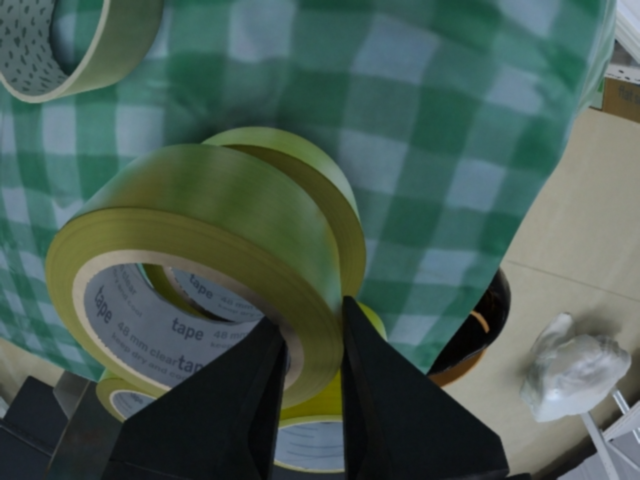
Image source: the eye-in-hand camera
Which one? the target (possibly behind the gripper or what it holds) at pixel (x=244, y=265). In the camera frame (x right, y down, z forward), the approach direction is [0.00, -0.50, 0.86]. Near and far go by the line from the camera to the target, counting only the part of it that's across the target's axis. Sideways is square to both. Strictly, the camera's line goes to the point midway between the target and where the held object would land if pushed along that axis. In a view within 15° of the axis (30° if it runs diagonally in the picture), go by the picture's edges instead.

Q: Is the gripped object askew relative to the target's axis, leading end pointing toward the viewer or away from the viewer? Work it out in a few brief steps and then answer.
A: If it were straight, the gripped object would be seen about 39° from end-on
It's seen about 45° from end-on
Its rear end leans 45 - 39 = 6° away from the viewer, so its leading end points toward the viewer
Final answer: Toward
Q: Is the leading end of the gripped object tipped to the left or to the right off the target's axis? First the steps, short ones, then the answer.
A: Leading end at [210, 264]
30 mm back along its center line: [190, 318]
If it were straight, that would be at [188, 311]
The difference has a component of 3.5 px to the right
At about 2.72 px/mm, that's 3.5 / 2.72 = 1.3 mm
Its rear end leans asin(1.3 / 30) = 2° that way, so its leading end points to the left
Final answer: Left
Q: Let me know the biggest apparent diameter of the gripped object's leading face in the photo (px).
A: 247 px
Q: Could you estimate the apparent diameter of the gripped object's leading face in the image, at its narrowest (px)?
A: 186 px
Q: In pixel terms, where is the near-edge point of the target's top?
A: [296, 157]
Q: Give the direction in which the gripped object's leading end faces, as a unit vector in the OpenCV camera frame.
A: [0.01, -0.60, 0.80]
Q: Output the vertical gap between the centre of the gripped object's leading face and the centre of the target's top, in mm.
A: 9.3 mm
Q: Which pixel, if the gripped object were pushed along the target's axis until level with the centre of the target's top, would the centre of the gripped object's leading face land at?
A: [216, 253]
